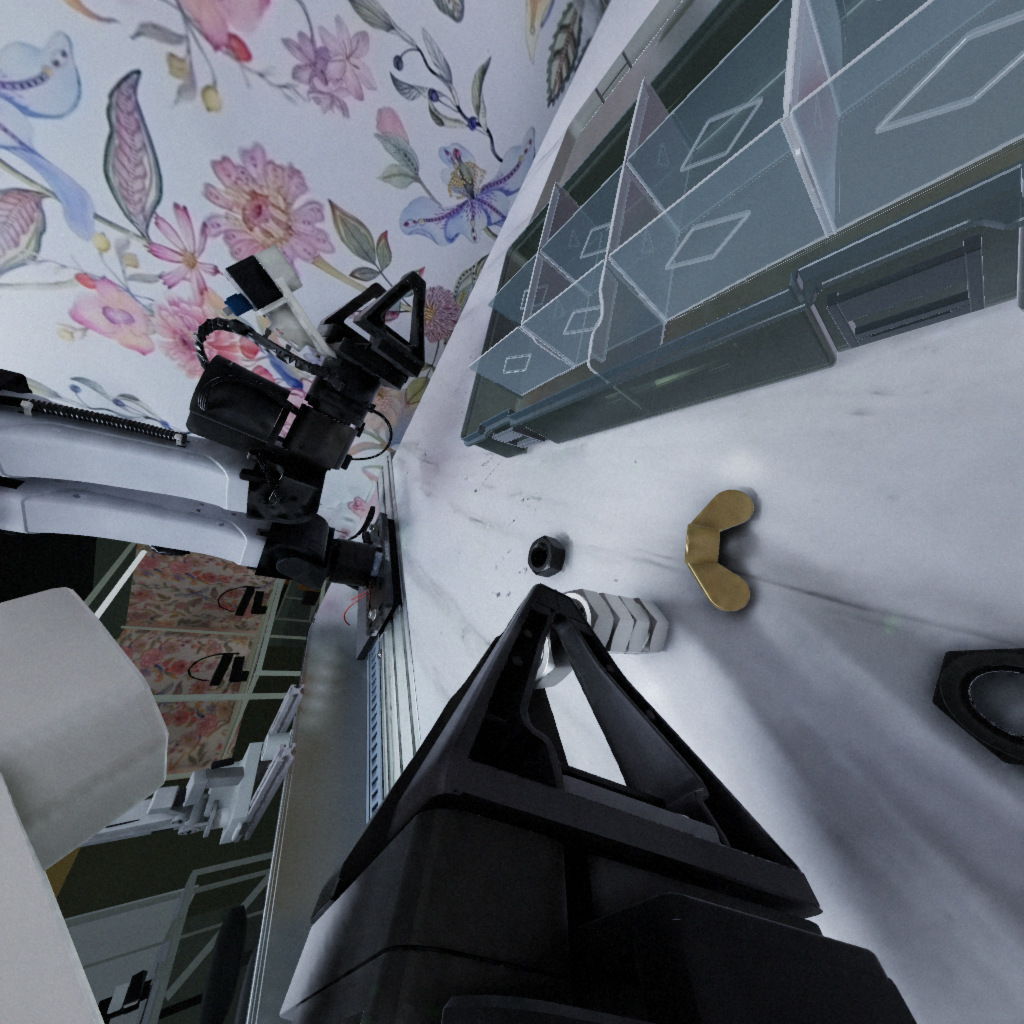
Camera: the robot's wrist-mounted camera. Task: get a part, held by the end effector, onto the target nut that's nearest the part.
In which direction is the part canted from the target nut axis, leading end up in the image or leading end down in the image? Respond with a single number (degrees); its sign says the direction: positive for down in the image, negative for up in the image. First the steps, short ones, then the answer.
Leading end at (552, 644)
10 mm back along its center line: (531, 645)
If it were straight, that would be at (531, 643)
The difference has a component of 2.9 px down in the image
At about 3.12 px/mm, that's 2.9 / 3.12 = 0.9 mm
Its back end leans asin(0.9 / 10) = 5° that way, so its leading end points up in the image
Answer: -5

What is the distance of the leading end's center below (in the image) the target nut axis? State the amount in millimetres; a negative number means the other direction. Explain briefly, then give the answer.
Leading end at (552, 644), target nut at (569, 619)
Gap along the axis ≈ 14.7 mm
Pushed straight on, it lands at (580, 646)
Its miss has a component of 26.0 px down in the image
Scale that way ≈ 2.67 px/mm
Offset = 26.0 / 2.67 = 9.7 mm
Answer: 9.7

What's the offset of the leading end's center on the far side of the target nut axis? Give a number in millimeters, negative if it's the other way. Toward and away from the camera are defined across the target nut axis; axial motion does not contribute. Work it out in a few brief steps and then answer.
Leading end at (552, 644), target nut at (569, 619)
Gap along the axis ≈ 14.7 mm
Pushed straight on, it lands at (580, 646)
Its miss has a component of 12.5 px towards the camera
Scale that way ≈ 1.89 px/mm
Offset = 12.5 / 1.89 = 6.6 mm
Answer: -6.6

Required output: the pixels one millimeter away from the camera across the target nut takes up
1.8

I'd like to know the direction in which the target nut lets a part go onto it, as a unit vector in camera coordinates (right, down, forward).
[0.79, 0.27, 0.55]

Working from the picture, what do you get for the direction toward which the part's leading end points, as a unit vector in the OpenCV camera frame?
[0.80, 0.18, 0.57]

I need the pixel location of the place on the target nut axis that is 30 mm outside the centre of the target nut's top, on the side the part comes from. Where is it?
(511, 611)

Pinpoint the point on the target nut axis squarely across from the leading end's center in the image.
(542, 615)

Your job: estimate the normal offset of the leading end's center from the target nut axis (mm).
11.7 mm
